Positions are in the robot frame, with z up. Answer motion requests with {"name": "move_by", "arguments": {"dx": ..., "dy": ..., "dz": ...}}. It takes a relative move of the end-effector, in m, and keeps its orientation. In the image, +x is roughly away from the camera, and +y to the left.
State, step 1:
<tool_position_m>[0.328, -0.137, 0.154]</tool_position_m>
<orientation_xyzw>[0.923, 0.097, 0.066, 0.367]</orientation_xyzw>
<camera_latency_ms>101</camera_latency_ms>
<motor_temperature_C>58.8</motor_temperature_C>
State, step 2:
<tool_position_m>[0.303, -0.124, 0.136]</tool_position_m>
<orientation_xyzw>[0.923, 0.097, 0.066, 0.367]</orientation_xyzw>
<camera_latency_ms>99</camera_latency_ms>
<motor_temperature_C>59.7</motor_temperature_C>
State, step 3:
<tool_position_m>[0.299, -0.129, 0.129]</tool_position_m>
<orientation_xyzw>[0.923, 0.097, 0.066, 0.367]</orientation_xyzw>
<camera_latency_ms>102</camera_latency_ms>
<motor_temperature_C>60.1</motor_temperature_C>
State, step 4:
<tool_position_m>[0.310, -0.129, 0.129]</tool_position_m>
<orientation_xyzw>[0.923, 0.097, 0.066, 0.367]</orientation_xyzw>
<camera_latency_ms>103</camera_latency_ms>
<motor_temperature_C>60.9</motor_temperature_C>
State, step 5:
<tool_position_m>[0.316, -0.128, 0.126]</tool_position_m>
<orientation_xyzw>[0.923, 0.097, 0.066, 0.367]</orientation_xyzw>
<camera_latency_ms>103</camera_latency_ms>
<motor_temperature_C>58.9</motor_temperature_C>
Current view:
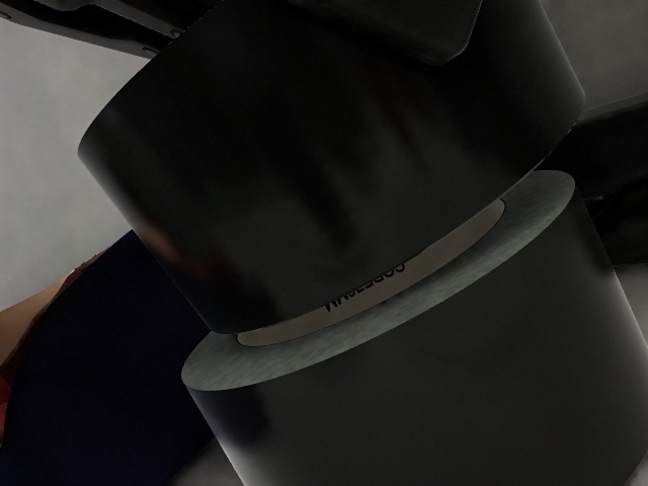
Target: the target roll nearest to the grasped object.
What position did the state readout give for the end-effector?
[0.316, -0.128, 0.126]

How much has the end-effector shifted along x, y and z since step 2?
[0.013, -0.004, -0.010]
